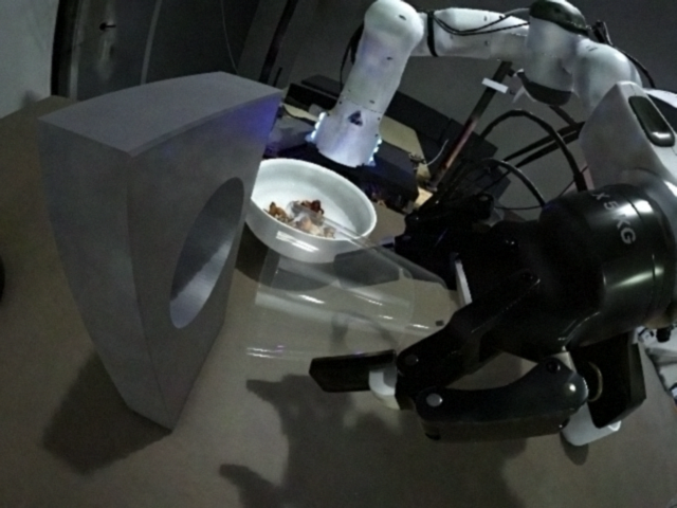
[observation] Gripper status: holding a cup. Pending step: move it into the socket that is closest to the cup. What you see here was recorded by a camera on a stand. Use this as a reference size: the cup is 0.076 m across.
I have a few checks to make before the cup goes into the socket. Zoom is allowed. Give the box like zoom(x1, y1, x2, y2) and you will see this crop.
zoom(80, 90, 490, 500)
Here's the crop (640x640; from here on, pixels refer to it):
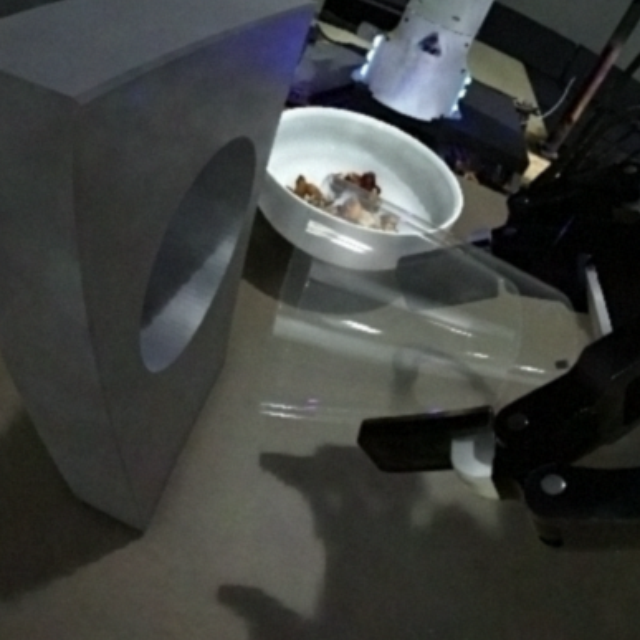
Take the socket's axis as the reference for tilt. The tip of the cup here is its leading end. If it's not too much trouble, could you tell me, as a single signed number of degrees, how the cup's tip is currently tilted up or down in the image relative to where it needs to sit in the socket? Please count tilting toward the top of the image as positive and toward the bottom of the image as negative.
-5°
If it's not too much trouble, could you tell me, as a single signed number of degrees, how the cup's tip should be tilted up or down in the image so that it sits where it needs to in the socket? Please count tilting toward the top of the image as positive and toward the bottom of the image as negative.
+5°
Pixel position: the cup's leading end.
[294, 292]
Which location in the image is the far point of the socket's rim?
[227, 266]
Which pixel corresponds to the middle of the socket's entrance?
[203, 255]
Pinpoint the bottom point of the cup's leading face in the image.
[261, 409]
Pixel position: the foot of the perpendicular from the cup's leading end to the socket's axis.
[293, 294]
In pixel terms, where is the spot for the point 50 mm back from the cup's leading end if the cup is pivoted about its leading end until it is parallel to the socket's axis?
[442, 350]
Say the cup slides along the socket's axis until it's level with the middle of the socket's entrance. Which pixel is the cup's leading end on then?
[204, 254]
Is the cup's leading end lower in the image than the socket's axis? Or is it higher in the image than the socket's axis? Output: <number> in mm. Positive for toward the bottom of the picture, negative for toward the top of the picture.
-1
